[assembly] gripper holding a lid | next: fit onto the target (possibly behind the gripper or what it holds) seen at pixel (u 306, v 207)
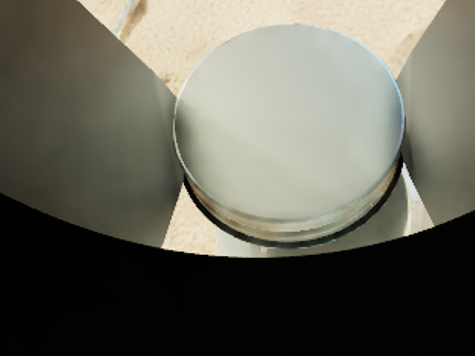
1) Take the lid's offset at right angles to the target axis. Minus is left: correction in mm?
1.3 mm
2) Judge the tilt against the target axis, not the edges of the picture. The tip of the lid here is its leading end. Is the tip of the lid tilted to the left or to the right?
The tip is tilted to the left.
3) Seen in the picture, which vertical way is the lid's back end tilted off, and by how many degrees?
Up, 2°
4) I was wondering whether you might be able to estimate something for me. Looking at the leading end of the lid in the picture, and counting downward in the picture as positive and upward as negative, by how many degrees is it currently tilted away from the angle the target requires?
+2°
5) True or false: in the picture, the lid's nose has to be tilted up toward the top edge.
True
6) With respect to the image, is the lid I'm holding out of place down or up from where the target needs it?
up
